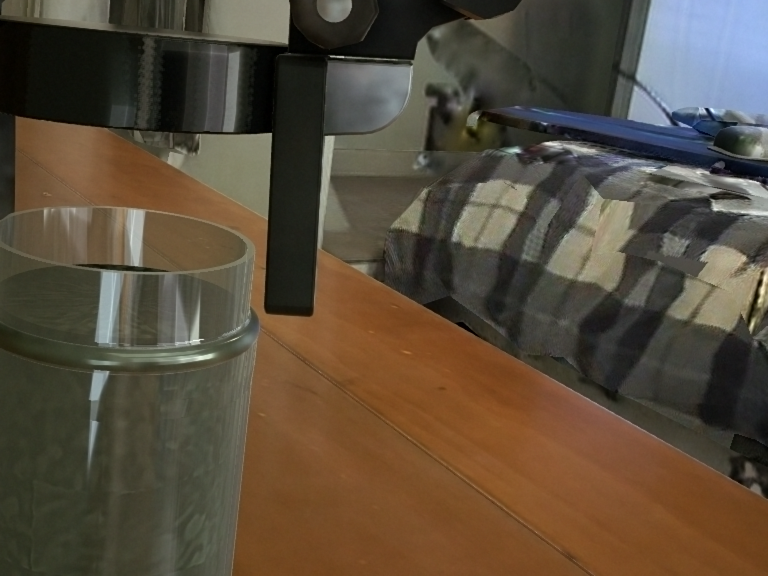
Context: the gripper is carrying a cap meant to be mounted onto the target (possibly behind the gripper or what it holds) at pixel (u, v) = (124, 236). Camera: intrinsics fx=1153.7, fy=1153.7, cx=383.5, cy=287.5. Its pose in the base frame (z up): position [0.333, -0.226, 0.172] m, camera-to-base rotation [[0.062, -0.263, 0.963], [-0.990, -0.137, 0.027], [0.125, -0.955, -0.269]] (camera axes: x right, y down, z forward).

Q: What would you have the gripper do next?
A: Swing the cap's back end 3° closer to the camera, pivoting on its lower end. Then guide it straight on.

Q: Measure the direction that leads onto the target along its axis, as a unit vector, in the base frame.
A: [0.00, 0.00, -1.00]

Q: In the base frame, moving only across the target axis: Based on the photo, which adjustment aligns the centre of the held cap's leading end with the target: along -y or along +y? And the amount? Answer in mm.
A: +y, 0.7 mm

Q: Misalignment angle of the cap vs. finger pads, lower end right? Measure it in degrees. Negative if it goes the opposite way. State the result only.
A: -1

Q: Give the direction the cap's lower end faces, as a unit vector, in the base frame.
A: [-0.05, -0.03, -1.00]
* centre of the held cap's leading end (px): (136, 114)
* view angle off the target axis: 76°
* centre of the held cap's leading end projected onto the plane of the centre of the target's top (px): (128, 238)
